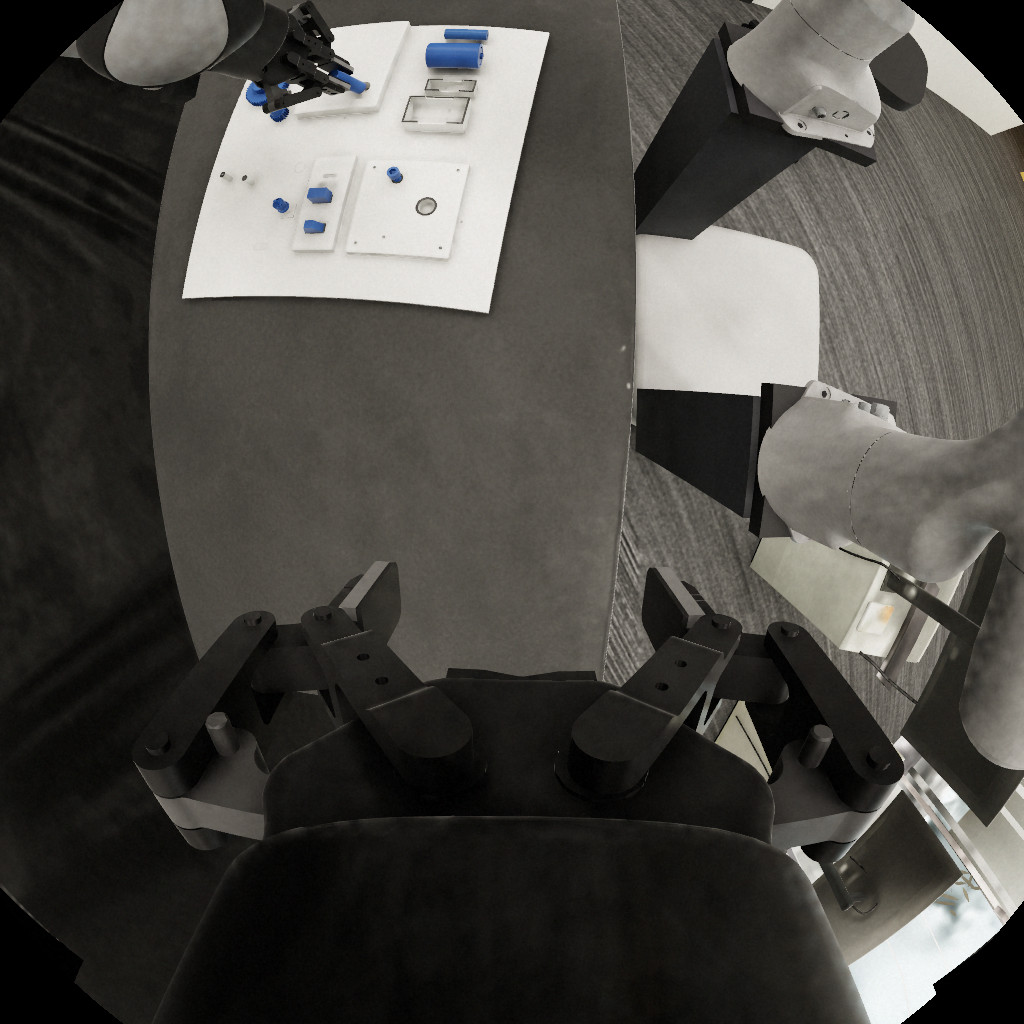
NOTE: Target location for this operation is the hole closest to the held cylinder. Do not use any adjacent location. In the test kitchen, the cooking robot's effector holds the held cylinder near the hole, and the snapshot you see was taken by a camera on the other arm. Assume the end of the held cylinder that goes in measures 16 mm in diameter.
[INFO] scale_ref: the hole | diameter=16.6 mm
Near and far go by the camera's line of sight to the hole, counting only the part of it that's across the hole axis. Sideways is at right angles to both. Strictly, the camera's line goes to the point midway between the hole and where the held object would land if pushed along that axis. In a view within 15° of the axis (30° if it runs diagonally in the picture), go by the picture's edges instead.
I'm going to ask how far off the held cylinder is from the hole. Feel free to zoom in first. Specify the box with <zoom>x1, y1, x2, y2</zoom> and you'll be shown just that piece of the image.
<zoom>310, 20, 410, 120</zoom>
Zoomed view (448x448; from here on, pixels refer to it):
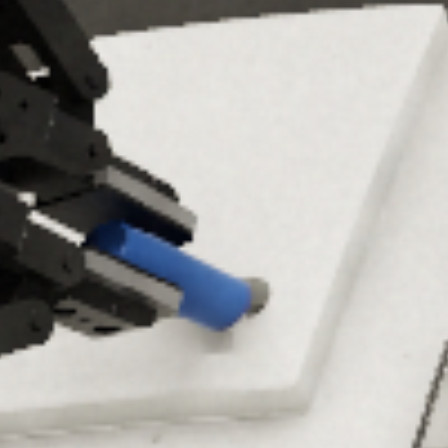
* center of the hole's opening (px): (238, 300)
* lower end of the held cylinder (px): (227, 305)
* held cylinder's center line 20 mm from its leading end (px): (178, 282)
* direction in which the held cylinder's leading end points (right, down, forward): [0.32, -0.45, 0.84]
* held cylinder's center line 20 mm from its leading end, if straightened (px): (202, 263)
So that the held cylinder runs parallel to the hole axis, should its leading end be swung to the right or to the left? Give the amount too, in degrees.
20.8° left
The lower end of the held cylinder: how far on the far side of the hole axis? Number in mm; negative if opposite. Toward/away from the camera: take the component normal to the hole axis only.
-5
